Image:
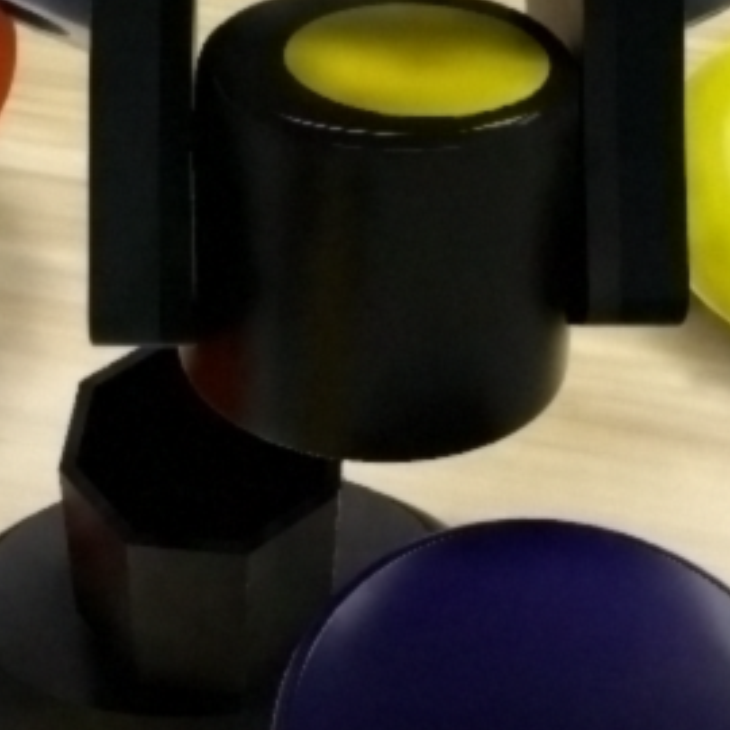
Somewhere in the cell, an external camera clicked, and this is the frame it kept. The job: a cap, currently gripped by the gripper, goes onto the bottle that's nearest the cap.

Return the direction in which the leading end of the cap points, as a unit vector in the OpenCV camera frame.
[-0.01, 0.85, 0.53]

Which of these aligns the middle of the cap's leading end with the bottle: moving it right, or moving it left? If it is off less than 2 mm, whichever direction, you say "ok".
Left

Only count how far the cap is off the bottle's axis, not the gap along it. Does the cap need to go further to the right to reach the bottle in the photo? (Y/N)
N

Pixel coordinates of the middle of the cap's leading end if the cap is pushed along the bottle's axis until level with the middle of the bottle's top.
(363, 447)

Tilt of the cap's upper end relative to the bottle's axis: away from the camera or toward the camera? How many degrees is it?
Away, 12.9 degrees

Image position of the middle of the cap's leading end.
(372, 342)

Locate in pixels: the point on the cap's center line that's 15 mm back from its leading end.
(380, 183)

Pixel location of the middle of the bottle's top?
(205, 435)

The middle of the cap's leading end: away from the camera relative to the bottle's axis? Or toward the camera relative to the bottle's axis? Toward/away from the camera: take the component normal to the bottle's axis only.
Toward

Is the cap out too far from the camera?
No

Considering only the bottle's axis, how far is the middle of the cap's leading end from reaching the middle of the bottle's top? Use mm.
14 mm
